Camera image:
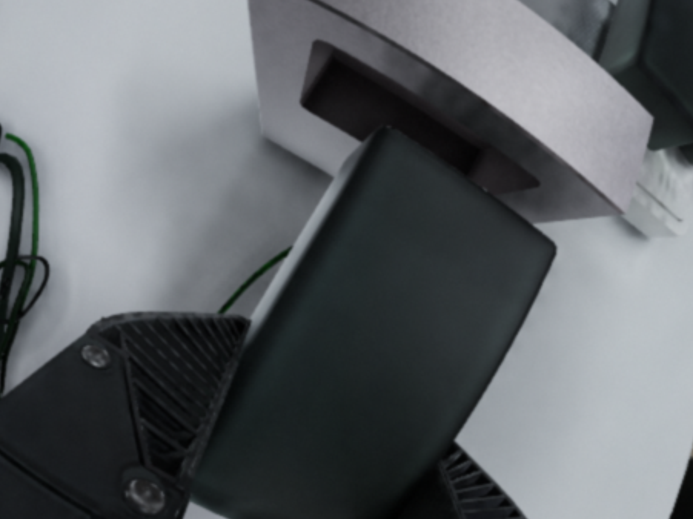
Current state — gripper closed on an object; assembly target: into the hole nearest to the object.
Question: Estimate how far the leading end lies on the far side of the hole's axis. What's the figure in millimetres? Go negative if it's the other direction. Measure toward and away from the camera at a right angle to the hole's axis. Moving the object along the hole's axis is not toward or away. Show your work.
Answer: Leading end at [447, 191], hole at [404, 135]
Gap along the axis ≈ 5.1 mm
Pushed straight in, it lands at [456, 173]
Its miss has a component of 7.9 px farther from the camera
Scale that way ≈ 1.47 px/mm
Offset = 7.9 / 1.47 = 5.4 mm
Answer: 5.4

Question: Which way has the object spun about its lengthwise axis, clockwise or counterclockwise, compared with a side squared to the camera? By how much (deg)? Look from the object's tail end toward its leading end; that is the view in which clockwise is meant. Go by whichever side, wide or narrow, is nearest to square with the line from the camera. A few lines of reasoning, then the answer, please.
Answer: Across its leading end, its midline runs from [364, 137] to [519, 241]
Square to the camera, that would run from [362, 146] to [531, 239]
So it's rolled about 17° clockwise
Answer: clockwise, 17 degrees

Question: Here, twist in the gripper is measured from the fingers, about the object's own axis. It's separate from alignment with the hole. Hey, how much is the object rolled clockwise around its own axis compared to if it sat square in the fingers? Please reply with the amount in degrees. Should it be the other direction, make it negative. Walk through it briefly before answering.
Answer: Across its leading end, its midline runs from [364, 137] to [519, 241]
Square in the fingers, that would run from [364, 137] to [519, 241]
So it's rolled about 0°
Answer: 0

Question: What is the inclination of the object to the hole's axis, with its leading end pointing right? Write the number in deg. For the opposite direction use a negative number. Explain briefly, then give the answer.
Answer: Leading end at [447, 191]
50 mm back along its center line: [344, 372]
If it were straight, that would be at [345, 373]
The difference has a component of 1.2 px left
At about 4.2 px/mm, that's 1.2 / 4.2 = 0.3 mm
Its tail end leans asin(0.3 / 50) = 0° that way
Answer: 0

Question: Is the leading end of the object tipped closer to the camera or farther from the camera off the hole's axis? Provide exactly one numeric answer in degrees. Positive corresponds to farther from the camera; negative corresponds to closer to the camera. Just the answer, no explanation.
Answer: -1

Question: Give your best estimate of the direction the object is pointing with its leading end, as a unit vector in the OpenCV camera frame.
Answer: [0.50, -0.86, 0.04]
